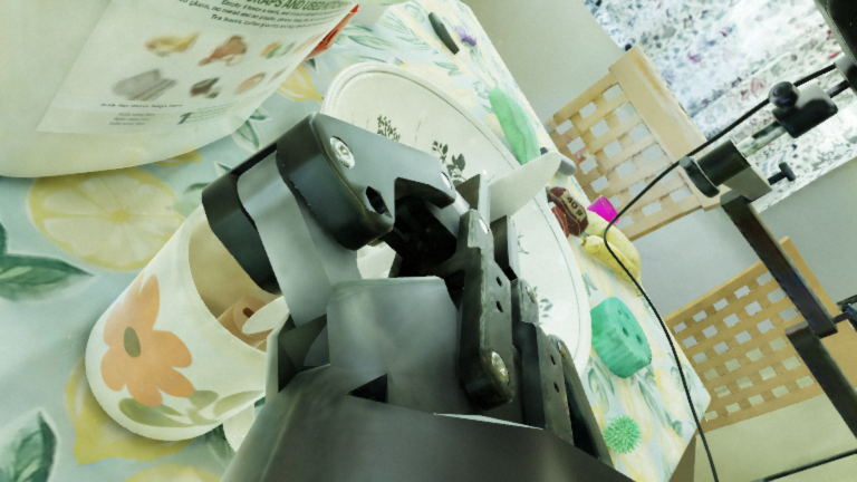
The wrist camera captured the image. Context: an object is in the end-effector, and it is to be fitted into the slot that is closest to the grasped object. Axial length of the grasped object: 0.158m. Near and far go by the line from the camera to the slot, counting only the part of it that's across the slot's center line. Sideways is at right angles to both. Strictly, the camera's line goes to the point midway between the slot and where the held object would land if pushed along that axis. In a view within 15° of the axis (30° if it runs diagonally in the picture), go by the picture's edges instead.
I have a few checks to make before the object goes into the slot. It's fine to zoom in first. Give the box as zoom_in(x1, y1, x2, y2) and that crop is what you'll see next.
zoom_in(170, 260, 300, 390)
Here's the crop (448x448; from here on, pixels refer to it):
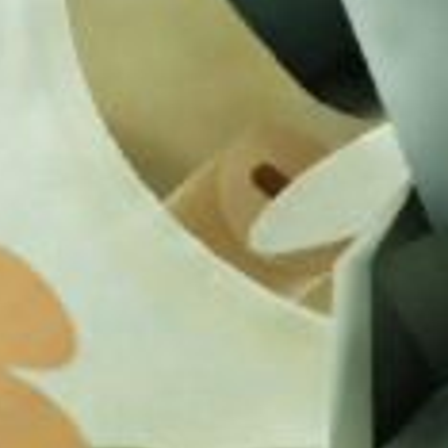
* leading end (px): (252, 243)
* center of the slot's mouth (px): (292, 198)
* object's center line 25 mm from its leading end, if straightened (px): (356, 158)
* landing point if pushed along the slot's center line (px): (213, 276)
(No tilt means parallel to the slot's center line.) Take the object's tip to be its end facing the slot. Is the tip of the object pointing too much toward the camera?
Yes
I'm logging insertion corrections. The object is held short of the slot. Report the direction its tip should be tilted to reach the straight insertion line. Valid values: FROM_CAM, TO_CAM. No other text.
FROM_CAM
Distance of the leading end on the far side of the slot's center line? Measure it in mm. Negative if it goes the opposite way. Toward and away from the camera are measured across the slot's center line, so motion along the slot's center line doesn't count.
-18.3
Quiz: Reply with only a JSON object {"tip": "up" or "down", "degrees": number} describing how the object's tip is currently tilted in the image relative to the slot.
{"tip": "up", "degrees": 9.3}
